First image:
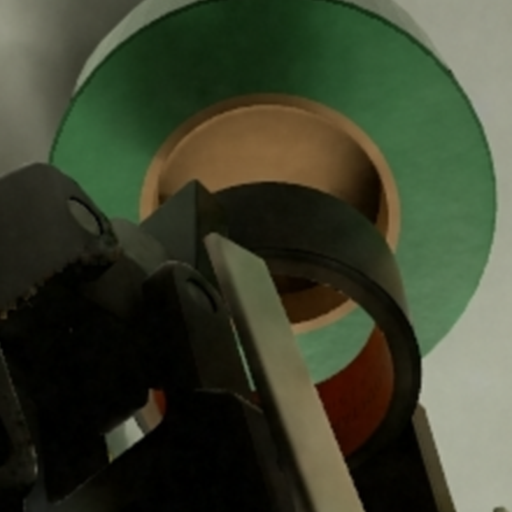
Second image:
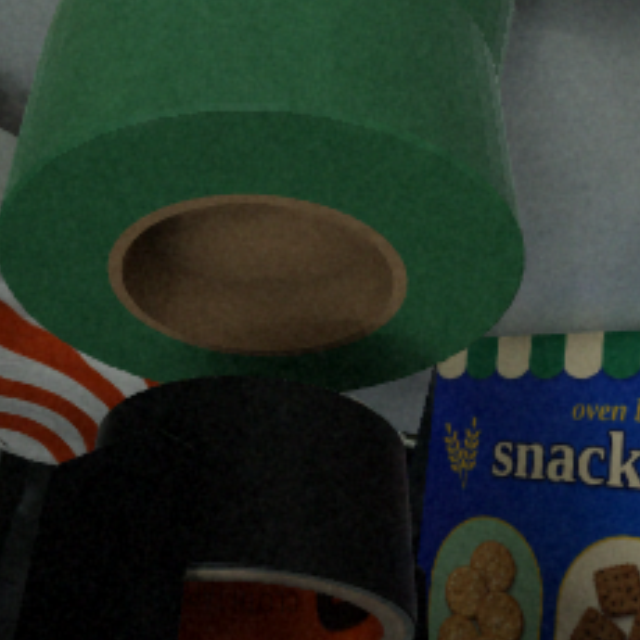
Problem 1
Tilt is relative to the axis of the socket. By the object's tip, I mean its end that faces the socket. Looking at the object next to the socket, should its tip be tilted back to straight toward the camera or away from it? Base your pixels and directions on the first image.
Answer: Its tip should be tilted back away from the camera.
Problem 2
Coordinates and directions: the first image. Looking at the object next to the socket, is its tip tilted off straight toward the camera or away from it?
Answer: Its tip is tilted off toward the camera.
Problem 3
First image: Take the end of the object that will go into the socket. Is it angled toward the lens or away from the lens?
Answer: Toward the lens
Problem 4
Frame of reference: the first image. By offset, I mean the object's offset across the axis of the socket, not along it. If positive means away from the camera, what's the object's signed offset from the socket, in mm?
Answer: +3 mm
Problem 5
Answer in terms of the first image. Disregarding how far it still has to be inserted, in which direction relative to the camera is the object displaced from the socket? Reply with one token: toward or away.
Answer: away
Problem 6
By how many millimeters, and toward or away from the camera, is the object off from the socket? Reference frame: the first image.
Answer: 3 mm away from the camera.
